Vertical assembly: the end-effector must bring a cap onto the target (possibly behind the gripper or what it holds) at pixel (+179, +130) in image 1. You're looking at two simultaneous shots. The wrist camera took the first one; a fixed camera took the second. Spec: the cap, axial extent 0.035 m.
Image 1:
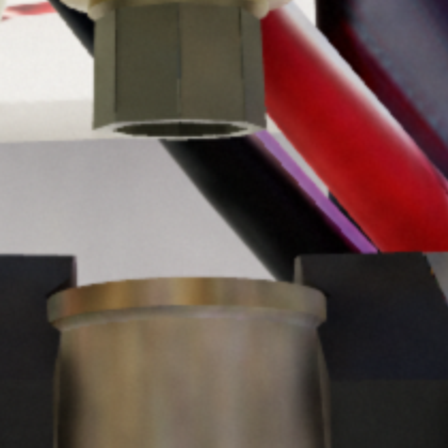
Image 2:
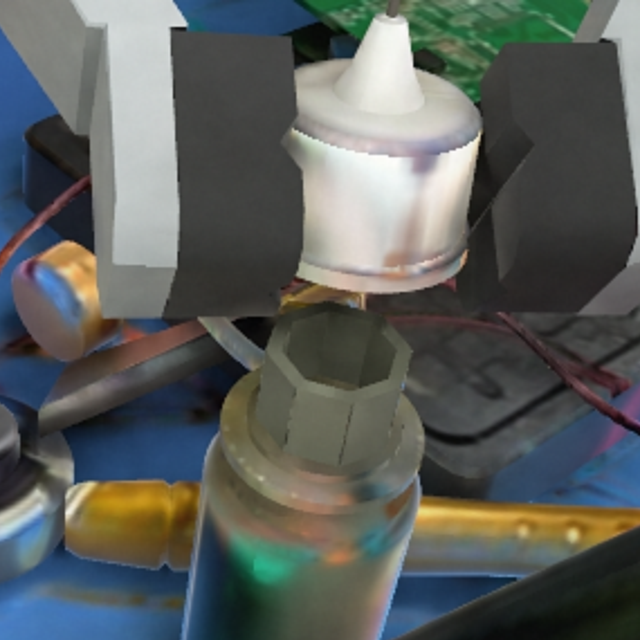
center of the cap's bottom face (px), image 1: (186, 301)
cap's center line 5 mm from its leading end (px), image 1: (188, 390)
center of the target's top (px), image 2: (339, 350)
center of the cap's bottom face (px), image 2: (356, 234)
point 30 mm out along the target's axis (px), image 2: (400, 60)
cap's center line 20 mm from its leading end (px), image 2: (392, 8)
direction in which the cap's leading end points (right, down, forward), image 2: [-0.10, 0.76, 0.64]
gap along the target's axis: 11 mm
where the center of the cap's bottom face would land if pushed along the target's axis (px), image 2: (337, 330)
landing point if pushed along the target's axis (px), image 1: (182, 126)

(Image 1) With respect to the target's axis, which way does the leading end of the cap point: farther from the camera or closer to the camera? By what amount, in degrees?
farther, 9°

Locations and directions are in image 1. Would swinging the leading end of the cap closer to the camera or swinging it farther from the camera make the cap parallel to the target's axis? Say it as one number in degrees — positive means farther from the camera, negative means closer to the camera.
-9

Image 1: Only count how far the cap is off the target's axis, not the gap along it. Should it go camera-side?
No.

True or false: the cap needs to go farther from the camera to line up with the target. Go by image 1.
True

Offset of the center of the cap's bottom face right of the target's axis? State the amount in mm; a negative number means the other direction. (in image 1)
0

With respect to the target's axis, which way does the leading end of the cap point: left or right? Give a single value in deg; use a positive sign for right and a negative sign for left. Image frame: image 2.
+3

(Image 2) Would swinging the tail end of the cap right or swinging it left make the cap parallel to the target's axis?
right
